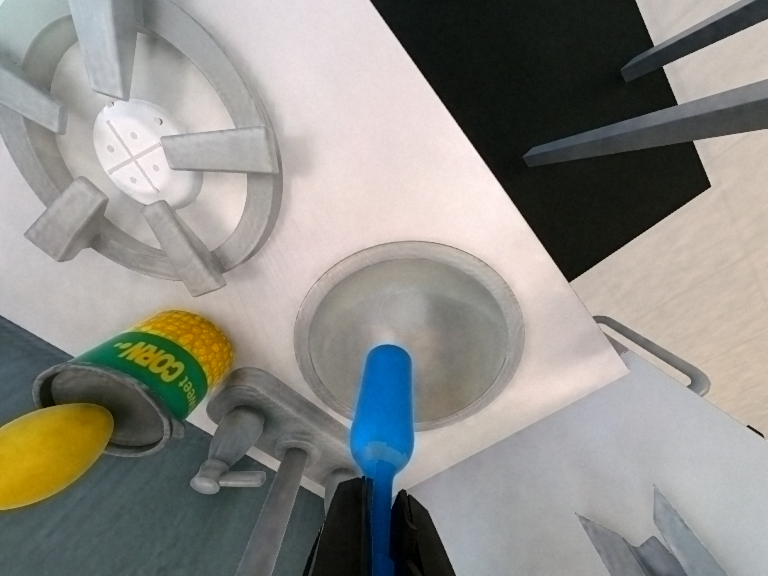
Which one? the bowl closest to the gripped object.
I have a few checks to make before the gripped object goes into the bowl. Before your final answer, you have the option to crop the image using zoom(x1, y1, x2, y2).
zoom(220, 140, 630, 550)
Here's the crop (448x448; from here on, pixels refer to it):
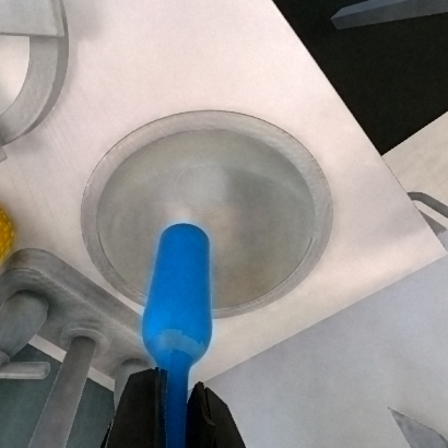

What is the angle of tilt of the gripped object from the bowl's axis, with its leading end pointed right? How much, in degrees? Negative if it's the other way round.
4

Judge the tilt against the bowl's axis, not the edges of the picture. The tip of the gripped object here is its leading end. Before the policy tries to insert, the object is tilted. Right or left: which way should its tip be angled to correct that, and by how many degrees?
Left, 4 degrees

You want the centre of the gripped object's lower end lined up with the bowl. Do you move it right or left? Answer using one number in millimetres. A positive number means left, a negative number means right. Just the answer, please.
-13.2

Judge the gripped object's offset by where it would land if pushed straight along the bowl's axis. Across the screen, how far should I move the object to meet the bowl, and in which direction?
13.2 mm to the right
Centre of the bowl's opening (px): (204, 235)
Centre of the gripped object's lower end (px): (184, 241)
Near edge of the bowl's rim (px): (200, 130)
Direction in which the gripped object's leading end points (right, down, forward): [0.08, -0.44, 0.89]
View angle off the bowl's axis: 39 degrees
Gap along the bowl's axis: 6.7 mm
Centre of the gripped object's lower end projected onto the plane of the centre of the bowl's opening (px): (184, 234)
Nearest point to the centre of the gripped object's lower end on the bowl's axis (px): (205, 241)
